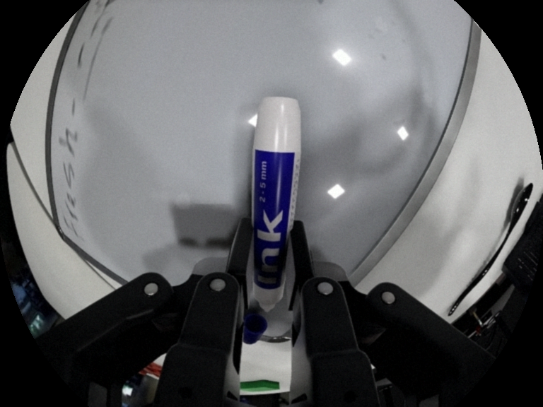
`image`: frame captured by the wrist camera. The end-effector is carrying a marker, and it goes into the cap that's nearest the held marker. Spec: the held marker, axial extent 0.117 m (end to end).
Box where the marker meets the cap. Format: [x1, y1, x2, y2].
[210, 250, 310, 350]
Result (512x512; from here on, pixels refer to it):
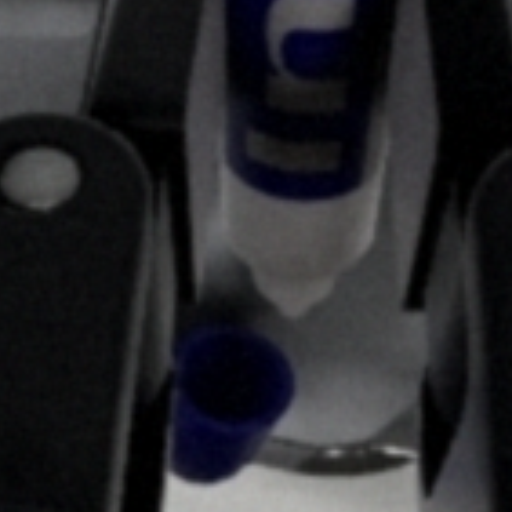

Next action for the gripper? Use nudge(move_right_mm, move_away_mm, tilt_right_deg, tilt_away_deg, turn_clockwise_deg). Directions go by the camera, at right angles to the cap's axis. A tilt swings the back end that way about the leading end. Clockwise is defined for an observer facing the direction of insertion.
nudge(-3.2, -1.6, 11, 4, 0)

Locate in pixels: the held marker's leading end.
(292, 304)

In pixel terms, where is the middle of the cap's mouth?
(231, 378)

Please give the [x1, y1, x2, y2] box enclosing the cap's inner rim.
[179, 334, 282, 423]

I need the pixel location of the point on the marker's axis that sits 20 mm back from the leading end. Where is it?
(298, 211)

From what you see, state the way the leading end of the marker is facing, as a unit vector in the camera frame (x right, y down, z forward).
[-0.05, 0.91, 0.42]

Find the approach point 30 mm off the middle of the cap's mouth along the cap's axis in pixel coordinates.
(280, 267)

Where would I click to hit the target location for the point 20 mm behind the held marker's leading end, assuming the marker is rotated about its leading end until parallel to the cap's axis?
(335, 214)

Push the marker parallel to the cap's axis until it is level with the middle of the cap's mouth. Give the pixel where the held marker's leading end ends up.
(256, 378)
